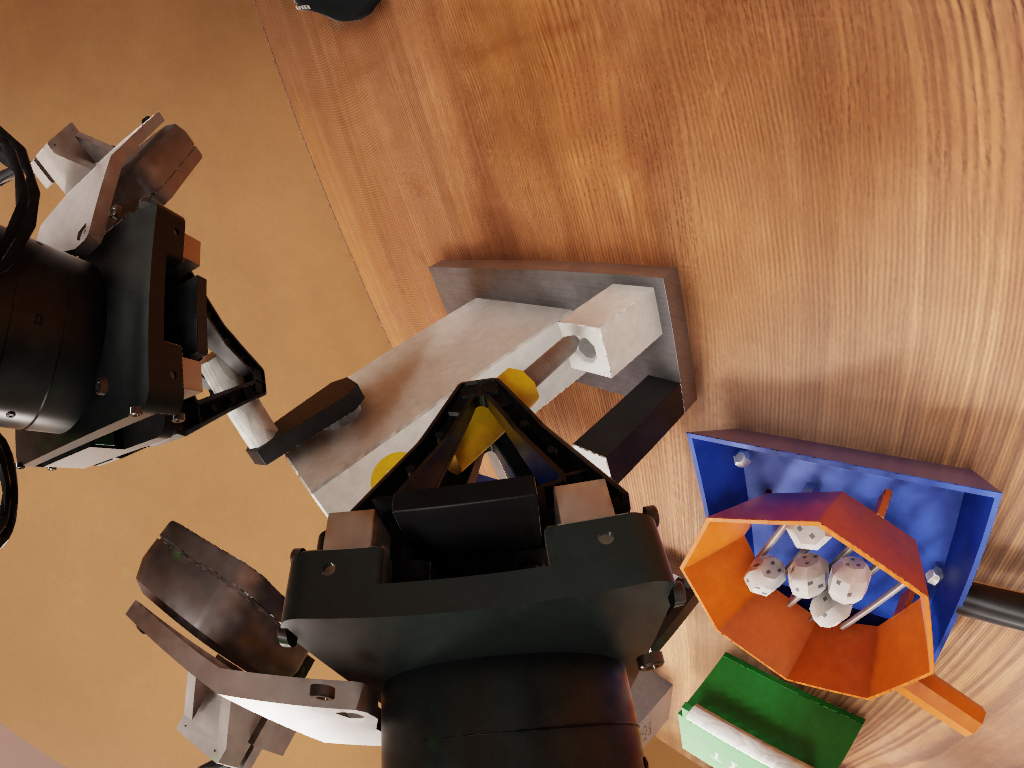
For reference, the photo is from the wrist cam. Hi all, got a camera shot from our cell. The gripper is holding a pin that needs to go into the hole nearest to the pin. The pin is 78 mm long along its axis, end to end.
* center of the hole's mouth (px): (584, 349)
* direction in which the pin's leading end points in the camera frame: [0.63, -0.55, 0.55]
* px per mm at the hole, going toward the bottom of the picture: 2.4
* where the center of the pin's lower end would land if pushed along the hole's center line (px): (577, 337)
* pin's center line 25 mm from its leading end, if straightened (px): (533, 369)

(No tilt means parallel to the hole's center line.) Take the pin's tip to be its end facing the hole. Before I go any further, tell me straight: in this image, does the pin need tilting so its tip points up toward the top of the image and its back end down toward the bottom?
No

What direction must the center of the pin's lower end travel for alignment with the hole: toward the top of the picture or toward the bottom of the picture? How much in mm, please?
5.8 mm down

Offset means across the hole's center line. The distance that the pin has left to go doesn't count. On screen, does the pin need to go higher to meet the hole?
No

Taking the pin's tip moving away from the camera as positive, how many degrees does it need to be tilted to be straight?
-6°
